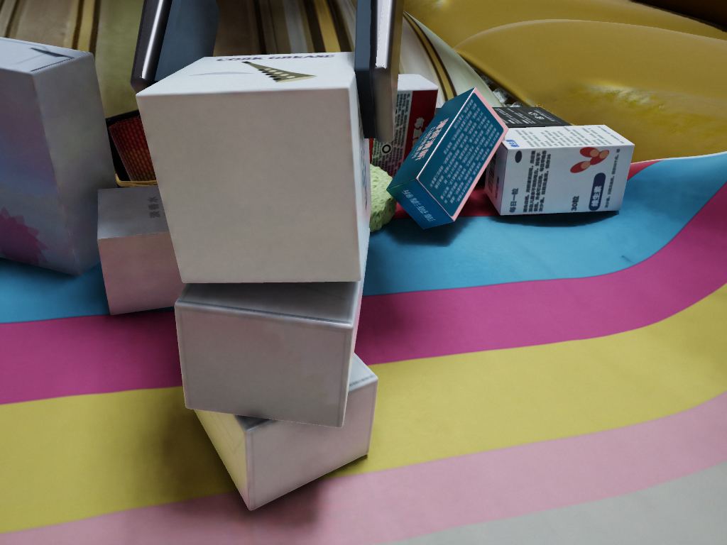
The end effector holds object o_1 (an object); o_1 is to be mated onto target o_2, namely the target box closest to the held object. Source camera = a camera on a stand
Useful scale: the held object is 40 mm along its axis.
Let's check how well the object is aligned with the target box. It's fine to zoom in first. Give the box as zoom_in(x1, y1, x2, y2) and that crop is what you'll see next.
zoom_in(100, 20, 480, 400)
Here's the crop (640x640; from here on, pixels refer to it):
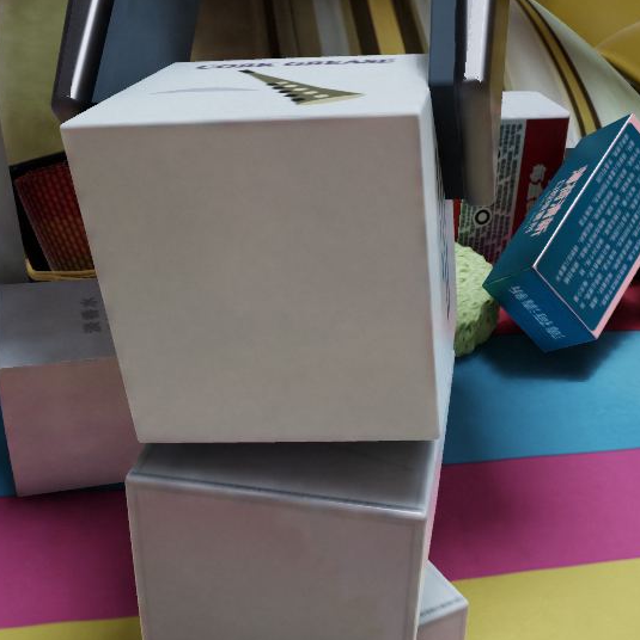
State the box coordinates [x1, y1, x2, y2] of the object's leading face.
[135, 313, 458, 445]
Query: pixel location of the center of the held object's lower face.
(314, 371)
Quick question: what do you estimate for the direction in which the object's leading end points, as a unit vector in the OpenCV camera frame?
[0.05, 0.86, 0.51]
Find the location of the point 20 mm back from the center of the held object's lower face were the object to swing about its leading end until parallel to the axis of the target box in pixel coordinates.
(316, 242)
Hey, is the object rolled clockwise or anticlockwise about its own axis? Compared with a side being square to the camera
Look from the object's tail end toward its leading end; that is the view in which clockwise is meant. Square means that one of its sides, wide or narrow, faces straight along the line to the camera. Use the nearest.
Clockwise
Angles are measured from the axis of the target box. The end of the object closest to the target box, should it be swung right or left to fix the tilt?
It should be swung left.
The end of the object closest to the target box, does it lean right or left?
It leans right.
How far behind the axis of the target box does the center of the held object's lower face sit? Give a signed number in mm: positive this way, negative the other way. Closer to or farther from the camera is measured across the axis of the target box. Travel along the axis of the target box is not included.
0.5
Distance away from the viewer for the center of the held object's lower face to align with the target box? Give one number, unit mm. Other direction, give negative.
-0.5
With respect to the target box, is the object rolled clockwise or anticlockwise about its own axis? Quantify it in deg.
Anticlockwise, 1°
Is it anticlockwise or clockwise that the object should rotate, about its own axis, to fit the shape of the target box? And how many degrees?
Clockwise, 1°
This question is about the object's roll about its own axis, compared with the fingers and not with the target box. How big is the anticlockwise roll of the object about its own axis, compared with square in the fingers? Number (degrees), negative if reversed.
0
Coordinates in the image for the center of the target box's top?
(310, 403)
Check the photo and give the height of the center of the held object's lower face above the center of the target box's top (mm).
5.2 mm
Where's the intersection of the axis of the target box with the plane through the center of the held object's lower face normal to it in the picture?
(311, 373)
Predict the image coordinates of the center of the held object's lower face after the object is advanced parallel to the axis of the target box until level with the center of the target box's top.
(314, 402)
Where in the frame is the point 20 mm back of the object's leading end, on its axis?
(296, 239)
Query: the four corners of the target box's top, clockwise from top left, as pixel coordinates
(218, 318), (456, 345), (432, 516), (119, 479)
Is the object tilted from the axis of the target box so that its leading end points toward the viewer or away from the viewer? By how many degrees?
Toward, 4°
